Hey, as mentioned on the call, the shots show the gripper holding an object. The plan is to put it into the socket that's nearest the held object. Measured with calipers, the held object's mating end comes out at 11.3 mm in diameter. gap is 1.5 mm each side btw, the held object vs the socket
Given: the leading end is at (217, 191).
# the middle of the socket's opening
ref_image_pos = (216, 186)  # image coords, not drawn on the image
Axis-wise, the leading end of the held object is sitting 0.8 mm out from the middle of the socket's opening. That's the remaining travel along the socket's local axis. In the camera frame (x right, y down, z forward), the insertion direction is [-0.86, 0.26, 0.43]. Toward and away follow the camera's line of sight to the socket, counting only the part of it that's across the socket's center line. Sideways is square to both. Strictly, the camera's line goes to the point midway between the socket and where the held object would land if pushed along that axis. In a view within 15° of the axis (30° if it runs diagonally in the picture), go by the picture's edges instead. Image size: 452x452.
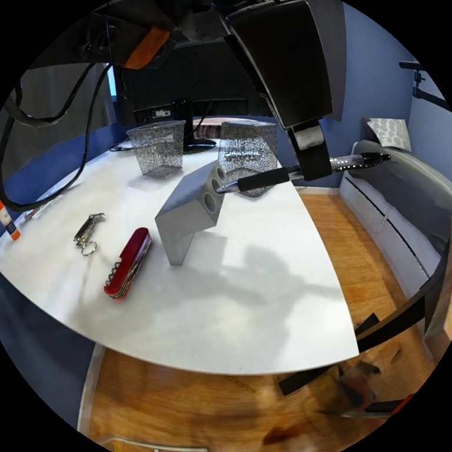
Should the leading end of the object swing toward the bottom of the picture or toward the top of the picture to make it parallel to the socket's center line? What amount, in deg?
Down, 6.5°
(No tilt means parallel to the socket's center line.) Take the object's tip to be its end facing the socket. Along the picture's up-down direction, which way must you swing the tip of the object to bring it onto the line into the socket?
Downward
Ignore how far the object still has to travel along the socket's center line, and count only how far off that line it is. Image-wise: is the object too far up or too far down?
Too far down
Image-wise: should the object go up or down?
Up
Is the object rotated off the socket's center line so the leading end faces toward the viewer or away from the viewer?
Toward
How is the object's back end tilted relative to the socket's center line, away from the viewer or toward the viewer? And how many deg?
Away, 1.6°
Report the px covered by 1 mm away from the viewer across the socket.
0.5
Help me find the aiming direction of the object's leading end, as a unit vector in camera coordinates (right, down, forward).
[-0.91, 0.17, 0.38]
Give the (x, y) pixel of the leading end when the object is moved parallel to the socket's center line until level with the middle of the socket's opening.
(216, 191)
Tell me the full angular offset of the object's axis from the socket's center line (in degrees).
6.7°
